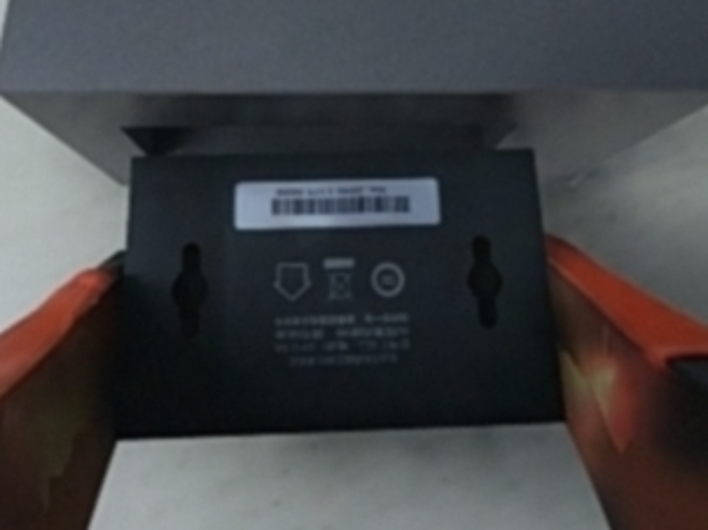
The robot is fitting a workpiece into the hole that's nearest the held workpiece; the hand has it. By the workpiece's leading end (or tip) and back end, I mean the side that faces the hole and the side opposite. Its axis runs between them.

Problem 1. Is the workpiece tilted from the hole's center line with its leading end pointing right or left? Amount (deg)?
0 degrees

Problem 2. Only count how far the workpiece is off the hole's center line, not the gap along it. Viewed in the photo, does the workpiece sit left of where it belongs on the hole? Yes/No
No

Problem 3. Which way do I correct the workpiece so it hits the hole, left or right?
left

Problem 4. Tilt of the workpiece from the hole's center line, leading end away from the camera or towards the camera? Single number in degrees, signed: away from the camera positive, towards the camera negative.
-4

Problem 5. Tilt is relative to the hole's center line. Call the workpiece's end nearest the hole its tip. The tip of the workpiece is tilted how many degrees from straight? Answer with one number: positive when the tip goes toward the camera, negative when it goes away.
+4°

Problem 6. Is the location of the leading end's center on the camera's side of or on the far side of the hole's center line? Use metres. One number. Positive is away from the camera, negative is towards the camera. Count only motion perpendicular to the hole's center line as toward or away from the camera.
0.000

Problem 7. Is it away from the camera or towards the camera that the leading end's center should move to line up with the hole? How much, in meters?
0.000 m
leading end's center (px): [333, 163]
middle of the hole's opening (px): [321, 143]
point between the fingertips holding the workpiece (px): [337, 273]
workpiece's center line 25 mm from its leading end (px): [336, 278]
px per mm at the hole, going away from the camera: 1.4
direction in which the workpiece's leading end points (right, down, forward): [-0.03, -0.97, 0.25]
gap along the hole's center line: 0.005 m
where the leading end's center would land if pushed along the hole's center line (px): [333, 143]
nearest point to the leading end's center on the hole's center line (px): [321, 164]
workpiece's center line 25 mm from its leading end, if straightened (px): [336, 278]
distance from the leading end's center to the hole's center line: 0.003 m
